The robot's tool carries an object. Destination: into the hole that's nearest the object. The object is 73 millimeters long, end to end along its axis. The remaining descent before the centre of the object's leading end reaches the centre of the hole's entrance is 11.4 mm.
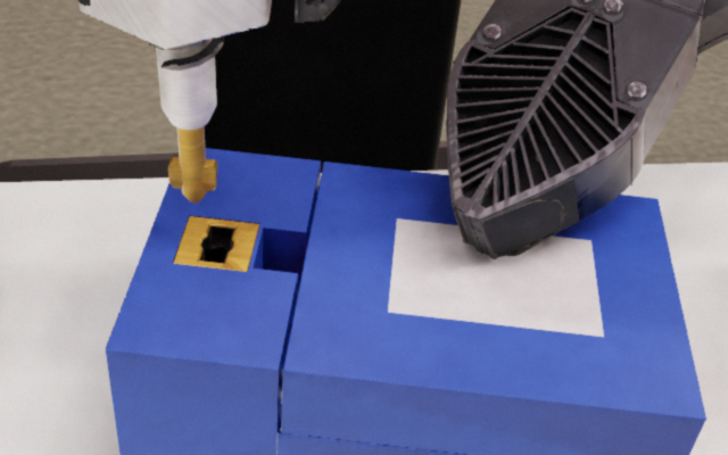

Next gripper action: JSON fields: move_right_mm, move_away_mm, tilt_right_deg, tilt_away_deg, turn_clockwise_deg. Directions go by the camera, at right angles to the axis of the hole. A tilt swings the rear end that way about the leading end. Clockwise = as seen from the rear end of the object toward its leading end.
{"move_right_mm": 4.9, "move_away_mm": -3.1, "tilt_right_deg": 1, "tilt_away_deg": 5, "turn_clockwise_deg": 0}
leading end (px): (195, 199)
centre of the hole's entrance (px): (217, 242)
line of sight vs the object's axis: 46°
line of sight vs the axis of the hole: 48°
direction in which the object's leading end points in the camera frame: [-0.07, 0.70, 0.71]
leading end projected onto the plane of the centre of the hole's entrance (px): (196, 235)
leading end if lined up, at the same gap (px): (216, 206)
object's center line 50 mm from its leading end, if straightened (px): (186, 10)
